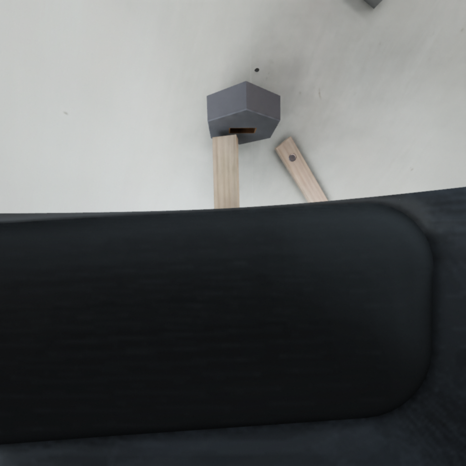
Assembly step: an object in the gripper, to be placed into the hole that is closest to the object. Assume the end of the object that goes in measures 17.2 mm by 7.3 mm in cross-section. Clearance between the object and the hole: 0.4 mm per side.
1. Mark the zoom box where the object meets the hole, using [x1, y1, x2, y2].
[170, 100, 300, 230]
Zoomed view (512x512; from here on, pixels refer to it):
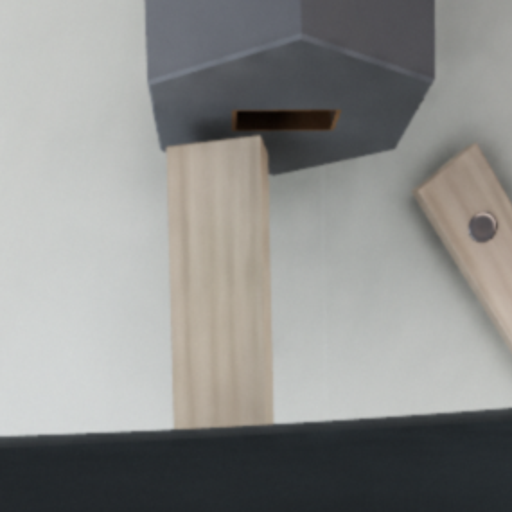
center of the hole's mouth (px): (284, 120)
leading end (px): (217, 148)
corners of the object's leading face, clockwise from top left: (165, 145), (260, 133), (268, 152), (177, 163)
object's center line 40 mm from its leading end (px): (223, 373)
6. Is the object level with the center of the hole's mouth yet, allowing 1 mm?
no
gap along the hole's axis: 6.3 mm
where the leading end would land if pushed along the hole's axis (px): (216, 112)
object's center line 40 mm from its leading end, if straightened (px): (223, 375)
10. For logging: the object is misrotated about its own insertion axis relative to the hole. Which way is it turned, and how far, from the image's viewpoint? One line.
counterclockwise 14 degrees
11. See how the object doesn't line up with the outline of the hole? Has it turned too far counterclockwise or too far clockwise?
counterclockwise
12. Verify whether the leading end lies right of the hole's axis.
no
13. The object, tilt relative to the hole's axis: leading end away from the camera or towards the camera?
away
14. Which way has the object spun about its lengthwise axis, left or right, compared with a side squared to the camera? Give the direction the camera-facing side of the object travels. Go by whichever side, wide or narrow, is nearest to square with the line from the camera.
left
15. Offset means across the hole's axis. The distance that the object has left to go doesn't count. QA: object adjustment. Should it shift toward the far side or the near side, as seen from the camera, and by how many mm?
Far side, 4.3 mm
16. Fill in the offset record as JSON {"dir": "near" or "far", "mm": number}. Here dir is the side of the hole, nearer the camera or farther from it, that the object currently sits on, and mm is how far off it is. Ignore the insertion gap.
{"dir": "near", "mm": 4.3}
